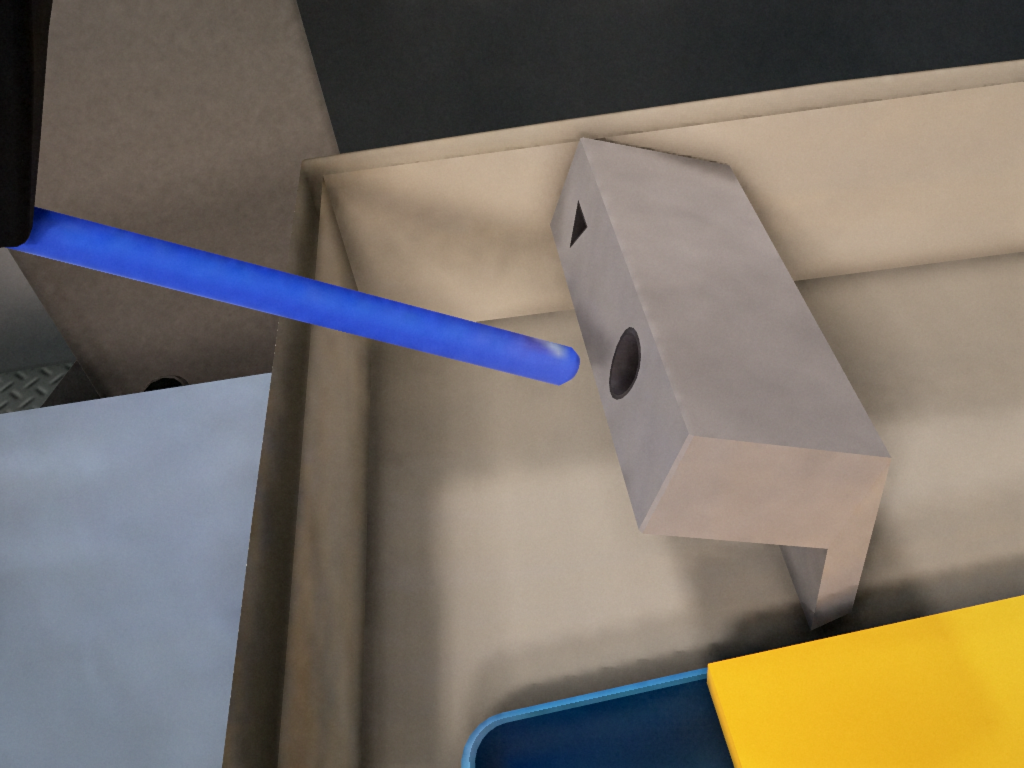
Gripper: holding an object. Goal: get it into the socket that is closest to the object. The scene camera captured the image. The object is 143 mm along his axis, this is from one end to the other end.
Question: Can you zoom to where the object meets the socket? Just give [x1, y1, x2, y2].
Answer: [360, 220, 670, 530]
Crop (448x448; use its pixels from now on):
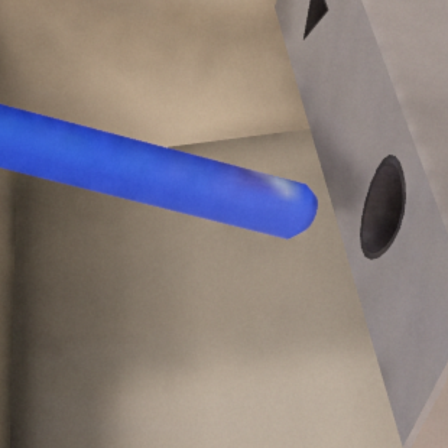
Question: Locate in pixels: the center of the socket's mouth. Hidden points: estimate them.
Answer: [381, 211]
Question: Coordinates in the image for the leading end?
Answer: [311, 216]
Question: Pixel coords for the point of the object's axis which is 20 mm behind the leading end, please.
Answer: [152, 175]
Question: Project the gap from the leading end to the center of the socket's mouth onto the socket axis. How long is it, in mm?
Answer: 10.3 mm
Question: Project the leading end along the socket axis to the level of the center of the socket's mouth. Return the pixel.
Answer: [392, 226]
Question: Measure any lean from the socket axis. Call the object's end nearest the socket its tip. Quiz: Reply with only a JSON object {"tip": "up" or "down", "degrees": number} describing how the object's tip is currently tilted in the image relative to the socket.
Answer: {"tip": "down", "degrees": 7}
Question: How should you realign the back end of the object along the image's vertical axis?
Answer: Tilt it down
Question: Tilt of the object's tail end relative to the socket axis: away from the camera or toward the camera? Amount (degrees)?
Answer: Toward, 1°
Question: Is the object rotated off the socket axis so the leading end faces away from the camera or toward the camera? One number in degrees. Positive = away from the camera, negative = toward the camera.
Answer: 1
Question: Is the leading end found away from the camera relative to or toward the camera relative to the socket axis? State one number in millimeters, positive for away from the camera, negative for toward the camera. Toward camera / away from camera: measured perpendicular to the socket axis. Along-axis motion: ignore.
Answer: -3.8
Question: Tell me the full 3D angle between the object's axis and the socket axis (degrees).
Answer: 7°
